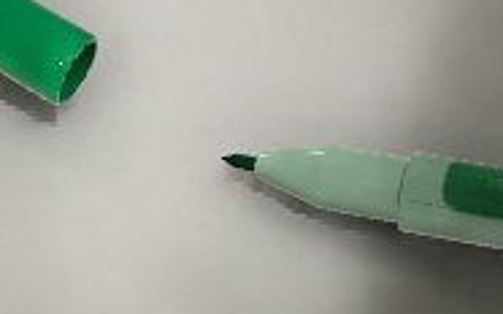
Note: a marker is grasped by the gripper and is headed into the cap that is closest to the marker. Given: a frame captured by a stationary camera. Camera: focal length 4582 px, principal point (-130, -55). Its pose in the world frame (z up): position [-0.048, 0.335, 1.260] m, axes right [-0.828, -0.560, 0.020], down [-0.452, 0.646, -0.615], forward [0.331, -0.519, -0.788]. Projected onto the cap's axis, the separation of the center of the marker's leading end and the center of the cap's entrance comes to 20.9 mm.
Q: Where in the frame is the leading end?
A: (219, 157)

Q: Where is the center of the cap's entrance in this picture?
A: (77, 71)

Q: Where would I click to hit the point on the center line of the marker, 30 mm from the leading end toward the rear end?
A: (446, 198)

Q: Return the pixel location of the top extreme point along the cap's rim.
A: (94, 41)

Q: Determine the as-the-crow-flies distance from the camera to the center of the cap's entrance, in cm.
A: 59.7 cm

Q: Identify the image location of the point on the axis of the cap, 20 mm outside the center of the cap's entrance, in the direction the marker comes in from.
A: (207, 147)

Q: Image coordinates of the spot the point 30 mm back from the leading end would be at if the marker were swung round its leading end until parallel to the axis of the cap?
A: (419, 272)

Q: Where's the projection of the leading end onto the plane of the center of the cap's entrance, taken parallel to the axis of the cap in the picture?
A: (84, 79)

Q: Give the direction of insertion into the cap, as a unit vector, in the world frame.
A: [1.00, 0.00, 0.04]

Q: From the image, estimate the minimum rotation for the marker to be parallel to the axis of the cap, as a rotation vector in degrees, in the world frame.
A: [1, -11, -16]

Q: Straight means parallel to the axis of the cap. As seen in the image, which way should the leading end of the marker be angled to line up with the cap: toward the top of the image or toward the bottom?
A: top

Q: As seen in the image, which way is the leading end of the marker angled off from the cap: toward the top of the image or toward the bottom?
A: bottom

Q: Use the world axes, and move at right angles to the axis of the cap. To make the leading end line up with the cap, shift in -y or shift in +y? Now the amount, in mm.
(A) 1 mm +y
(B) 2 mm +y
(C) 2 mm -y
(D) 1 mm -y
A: B

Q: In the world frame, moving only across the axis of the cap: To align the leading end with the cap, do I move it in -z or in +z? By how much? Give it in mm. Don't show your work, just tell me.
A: +z, 5 mm

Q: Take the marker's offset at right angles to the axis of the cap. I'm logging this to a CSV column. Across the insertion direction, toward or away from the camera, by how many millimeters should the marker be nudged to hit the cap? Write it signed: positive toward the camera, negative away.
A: 5

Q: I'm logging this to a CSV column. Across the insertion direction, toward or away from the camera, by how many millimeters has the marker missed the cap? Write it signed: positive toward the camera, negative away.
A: -5
